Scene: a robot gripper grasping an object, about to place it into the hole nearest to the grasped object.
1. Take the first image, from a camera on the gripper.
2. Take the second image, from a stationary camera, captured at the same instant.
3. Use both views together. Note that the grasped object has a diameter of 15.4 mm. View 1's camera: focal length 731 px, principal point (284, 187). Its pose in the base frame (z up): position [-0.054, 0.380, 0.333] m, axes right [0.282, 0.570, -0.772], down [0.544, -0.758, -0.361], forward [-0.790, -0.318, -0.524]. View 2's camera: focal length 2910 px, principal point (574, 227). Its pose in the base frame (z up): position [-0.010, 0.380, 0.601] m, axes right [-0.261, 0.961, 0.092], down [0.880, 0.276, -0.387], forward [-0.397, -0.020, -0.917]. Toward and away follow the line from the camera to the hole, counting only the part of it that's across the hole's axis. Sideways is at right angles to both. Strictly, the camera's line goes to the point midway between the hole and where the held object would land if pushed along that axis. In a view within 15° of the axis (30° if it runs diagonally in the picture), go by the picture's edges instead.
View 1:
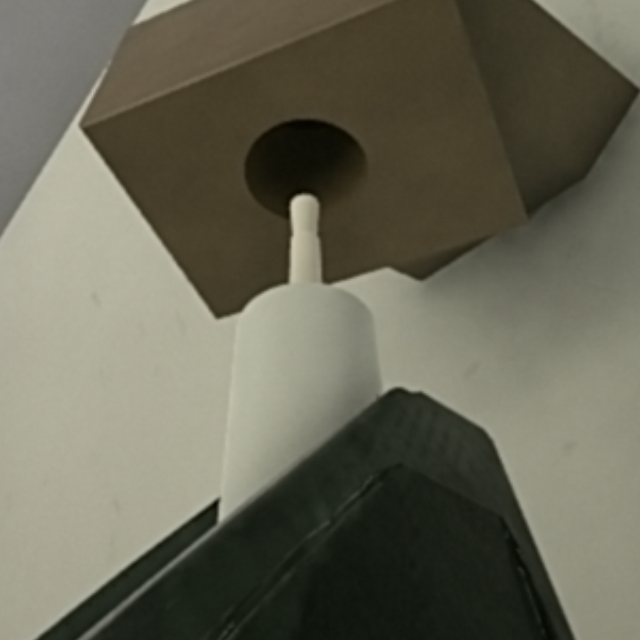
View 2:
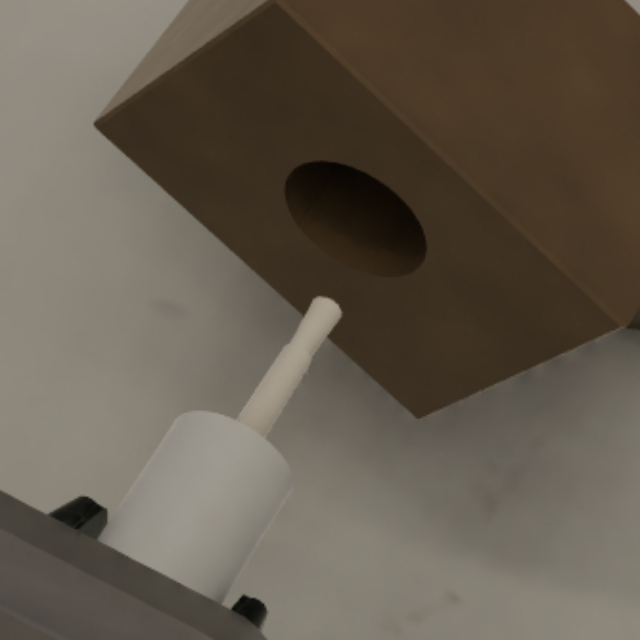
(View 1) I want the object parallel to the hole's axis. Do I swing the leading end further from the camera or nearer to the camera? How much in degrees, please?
0°

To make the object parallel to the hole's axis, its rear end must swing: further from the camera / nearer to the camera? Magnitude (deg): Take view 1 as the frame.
0°

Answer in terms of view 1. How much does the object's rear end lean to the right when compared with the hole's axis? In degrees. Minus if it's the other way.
1

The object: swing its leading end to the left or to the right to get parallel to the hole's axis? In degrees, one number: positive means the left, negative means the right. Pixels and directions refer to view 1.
-1

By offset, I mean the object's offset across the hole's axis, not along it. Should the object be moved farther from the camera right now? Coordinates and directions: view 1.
Yes

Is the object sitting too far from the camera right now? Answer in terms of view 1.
No
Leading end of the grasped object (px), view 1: (304, 201)
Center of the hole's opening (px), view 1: (306, 172)
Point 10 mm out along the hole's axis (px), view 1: (305, 211)
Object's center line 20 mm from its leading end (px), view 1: (306, 303)
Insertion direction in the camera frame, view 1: [0.03, -0.58, 0.81]
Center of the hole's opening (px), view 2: (355, 219)
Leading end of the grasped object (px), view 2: (331, 301)
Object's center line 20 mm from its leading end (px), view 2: (252, 425)
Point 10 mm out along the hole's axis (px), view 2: (316, 276)
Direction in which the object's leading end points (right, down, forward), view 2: [0.40, -0.70, 0.59]
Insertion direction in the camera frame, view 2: [0.42, -0.69, 0.59]
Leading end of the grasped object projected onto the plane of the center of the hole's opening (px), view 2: (386, 219)
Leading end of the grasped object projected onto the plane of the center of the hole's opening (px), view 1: (305, 145)
